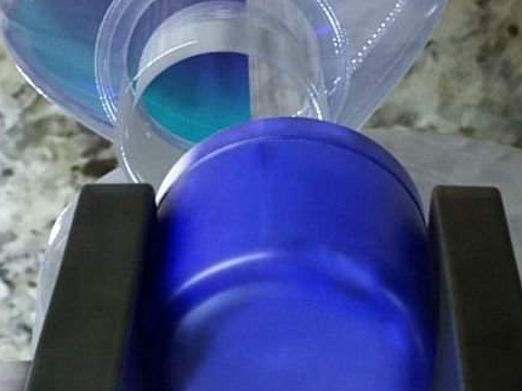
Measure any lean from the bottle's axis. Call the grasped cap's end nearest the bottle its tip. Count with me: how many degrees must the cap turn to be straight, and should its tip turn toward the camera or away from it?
4.8 degrees, away from the camera.

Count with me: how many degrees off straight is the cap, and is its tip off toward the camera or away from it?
4.8 degrees, toward the camera.

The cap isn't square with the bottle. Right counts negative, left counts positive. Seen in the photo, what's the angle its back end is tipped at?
3.2°

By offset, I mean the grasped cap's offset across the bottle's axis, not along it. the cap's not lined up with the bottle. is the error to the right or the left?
to the right

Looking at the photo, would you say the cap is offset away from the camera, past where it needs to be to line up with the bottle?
Yes
